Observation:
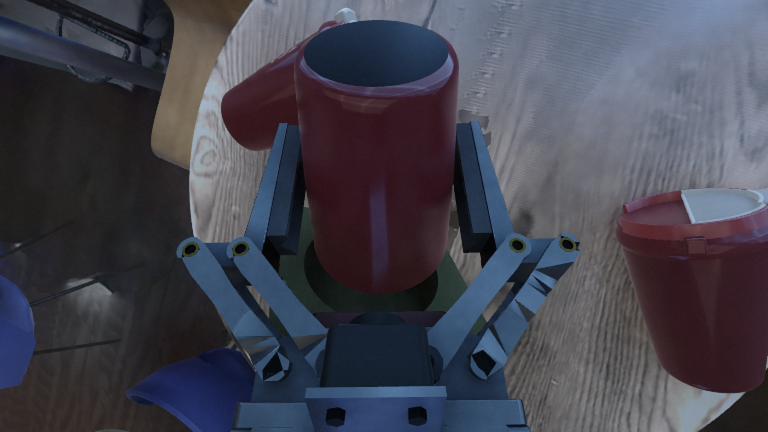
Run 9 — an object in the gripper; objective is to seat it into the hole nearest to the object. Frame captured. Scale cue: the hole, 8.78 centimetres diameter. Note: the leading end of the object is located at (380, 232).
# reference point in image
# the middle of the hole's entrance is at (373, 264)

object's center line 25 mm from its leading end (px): (380, 206)
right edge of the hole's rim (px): (438, 283)
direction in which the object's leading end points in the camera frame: [0.01, 0.63, 0.78]
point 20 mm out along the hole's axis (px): (379, 242)
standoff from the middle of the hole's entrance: 21.4 mm
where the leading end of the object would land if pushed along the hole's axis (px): (373, 256)
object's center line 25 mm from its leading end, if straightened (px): (389, 200)

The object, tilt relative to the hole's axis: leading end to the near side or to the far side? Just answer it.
far side

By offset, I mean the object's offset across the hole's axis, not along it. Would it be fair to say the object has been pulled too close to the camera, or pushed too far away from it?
pushed

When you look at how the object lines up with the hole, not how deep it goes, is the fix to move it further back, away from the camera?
No
